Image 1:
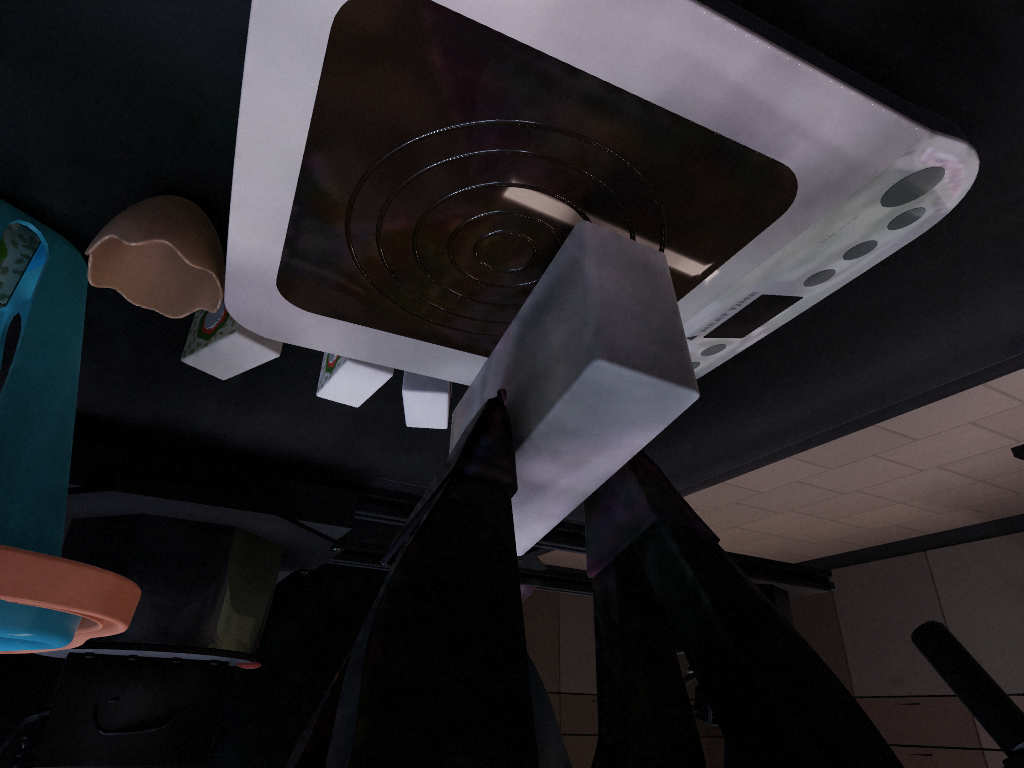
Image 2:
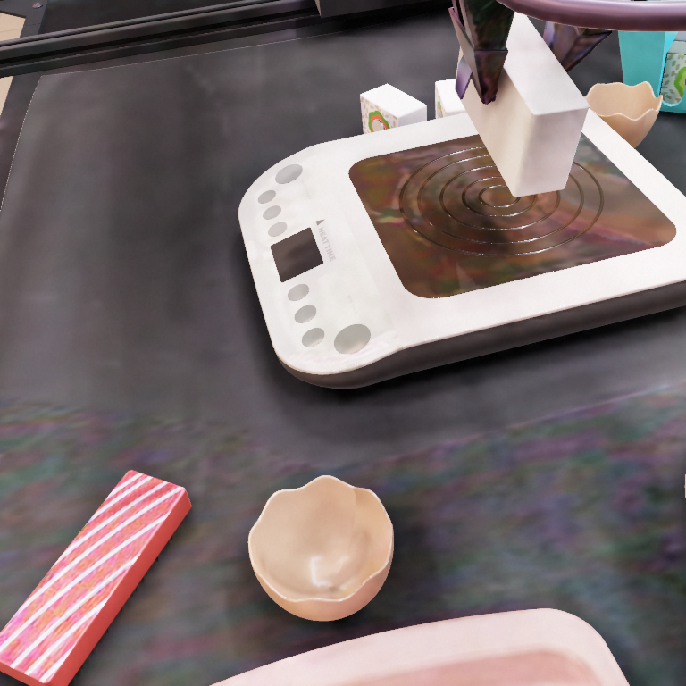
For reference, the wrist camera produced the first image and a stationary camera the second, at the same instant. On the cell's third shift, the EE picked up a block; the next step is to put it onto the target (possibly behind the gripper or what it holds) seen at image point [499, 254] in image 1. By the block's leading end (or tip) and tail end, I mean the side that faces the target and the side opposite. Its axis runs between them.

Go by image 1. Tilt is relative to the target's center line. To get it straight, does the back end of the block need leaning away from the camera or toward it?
Away from the camera
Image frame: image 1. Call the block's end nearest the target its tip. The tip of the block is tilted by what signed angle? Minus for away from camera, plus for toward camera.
-11.8°
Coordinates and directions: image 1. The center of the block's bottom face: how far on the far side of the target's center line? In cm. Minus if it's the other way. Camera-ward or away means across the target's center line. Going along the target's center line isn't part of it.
-1.22
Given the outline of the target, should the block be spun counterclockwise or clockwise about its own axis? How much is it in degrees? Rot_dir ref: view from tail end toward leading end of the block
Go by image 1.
0.0°
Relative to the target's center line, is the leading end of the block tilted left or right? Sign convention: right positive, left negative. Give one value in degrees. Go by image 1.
-1.0
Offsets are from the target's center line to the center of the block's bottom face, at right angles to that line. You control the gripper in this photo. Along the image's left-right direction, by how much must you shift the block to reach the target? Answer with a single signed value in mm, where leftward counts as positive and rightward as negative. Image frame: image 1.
+11.8 mm
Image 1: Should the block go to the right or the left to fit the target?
It should go to the left.
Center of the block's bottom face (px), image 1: [544, 344]
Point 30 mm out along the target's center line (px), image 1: [496, 345]
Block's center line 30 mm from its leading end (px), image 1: [549, 452]
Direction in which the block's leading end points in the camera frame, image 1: [0.00, -0.77, 0.64]
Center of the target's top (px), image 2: [501, 193]
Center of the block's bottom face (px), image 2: [506, 136]
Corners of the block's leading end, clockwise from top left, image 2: [453, 88], [499, 81], [565, 189], [513, 198]
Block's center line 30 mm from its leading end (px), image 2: [520, 68]
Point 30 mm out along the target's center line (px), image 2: [503, 131]
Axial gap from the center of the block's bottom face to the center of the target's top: 3.71 cm
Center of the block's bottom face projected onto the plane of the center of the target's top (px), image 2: [503, 215]
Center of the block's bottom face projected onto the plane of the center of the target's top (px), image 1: [544, 224]
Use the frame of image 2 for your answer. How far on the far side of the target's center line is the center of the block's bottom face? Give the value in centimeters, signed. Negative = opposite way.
-1.69
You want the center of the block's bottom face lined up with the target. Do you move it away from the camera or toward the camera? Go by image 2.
Away
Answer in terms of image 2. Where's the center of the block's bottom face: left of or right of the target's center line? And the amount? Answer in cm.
Right, 0.12 cm
